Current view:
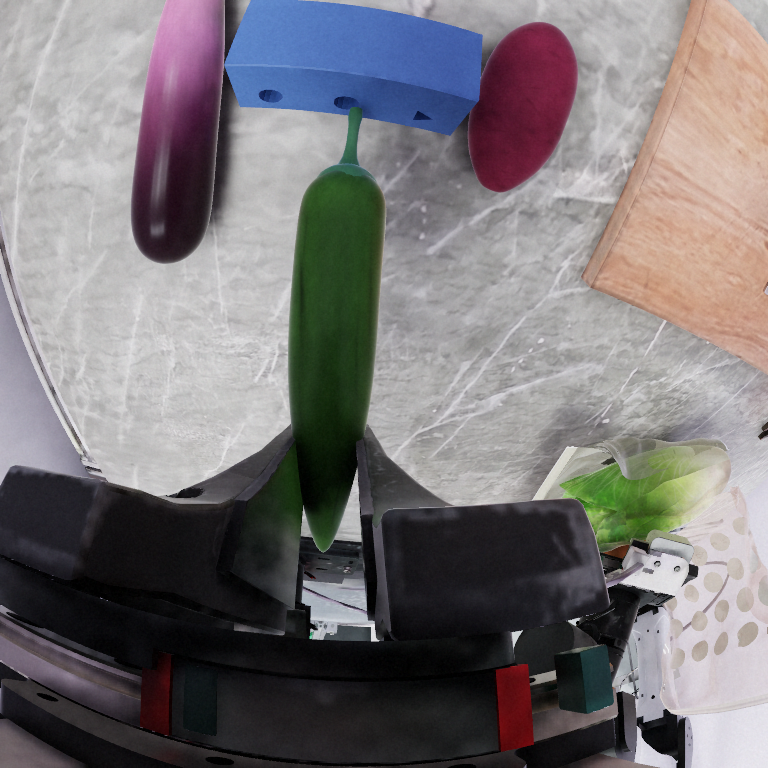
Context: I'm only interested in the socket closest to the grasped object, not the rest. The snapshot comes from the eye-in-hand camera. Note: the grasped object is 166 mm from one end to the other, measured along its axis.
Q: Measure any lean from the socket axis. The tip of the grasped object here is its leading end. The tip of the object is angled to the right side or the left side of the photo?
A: It is angled to the left side.
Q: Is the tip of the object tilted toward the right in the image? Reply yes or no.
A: no
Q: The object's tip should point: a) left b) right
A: b
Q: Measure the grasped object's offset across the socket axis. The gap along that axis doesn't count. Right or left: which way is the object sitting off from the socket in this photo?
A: right
